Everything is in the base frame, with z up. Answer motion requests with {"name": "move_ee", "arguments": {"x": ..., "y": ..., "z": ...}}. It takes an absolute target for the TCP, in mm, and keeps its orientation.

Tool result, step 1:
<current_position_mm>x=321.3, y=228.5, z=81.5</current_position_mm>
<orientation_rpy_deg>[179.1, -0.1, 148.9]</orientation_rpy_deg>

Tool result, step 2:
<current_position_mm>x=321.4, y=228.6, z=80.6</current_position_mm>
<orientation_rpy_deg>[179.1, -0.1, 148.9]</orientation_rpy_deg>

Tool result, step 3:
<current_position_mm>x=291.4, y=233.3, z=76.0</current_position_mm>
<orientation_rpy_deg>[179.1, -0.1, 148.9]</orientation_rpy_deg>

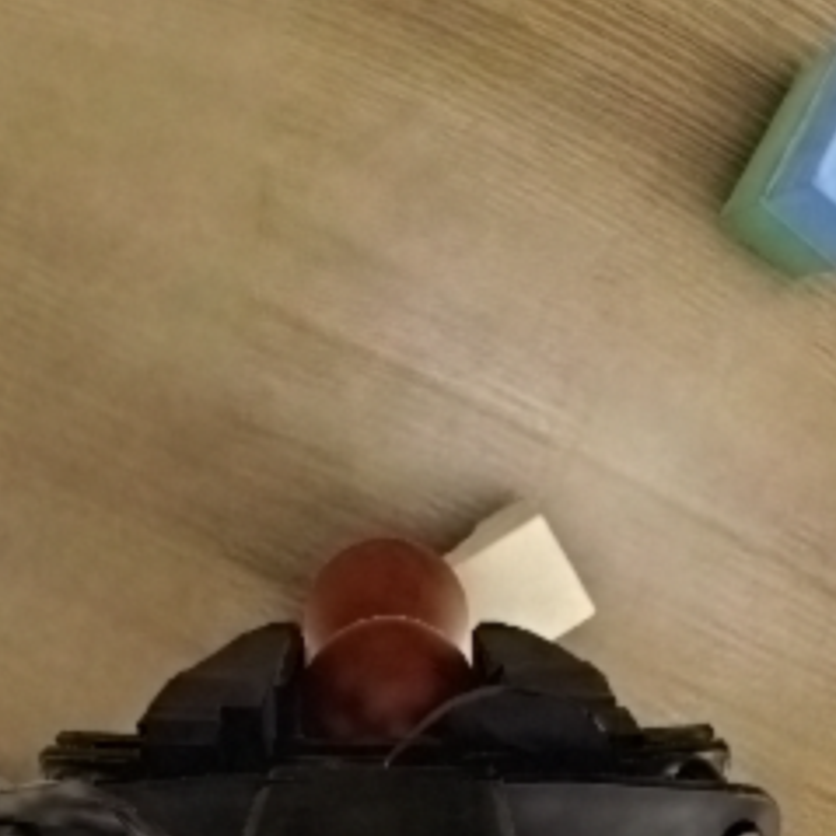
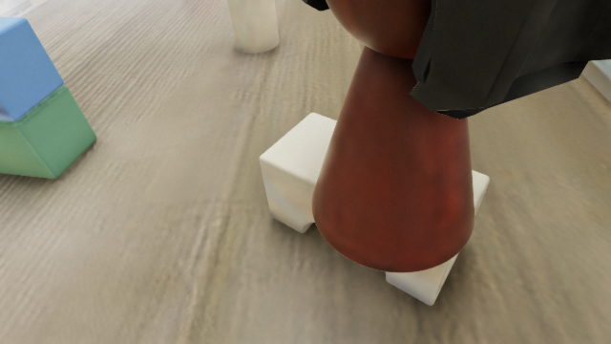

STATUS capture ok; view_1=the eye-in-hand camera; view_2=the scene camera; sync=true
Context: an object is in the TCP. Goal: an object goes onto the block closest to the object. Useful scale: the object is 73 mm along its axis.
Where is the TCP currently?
x=291.4, y=233.3, z=76.0
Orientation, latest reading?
[179.1, -0.1, 148.9]
